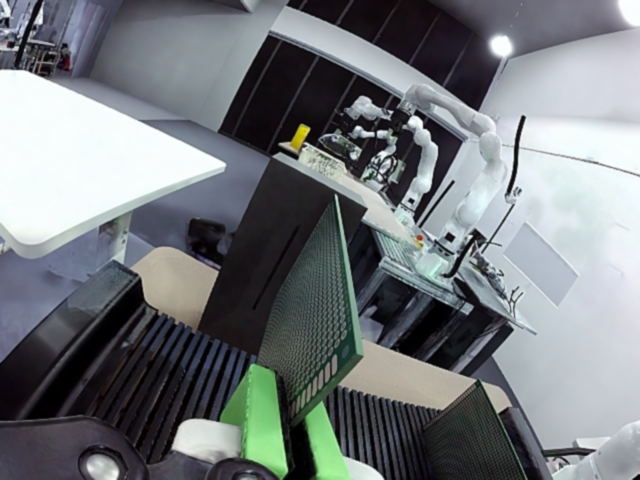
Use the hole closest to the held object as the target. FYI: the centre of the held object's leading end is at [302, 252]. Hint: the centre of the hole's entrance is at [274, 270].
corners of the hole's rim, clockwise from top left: [298, 223], [301, 224], [254, 310], [251, 308]
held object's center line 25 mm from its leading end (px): [298, 271]
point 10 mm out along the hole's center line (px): [271, 277]
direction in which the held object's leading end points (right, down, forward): [0.02, -0.37, 0.93]
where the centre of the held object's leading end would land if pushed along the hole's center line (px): [304, 237]
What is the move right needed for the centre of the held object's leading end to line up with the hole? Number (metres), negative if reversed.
-0.0151
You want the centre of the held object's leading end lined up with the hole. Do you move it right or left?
left
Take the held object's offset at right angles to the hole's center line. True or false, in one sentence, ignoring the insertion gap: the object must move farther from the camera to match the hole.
True, it must move farther from the camera.
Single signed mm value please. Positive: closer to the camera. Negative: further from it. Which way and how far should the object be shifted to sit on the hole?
-30.9
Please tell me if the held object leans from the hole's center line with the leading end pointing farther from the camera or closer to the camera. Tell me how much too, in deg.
1° farther
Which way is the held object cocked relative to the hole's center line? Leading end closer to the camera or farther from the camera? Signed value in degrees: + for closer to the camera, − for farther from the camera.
-1
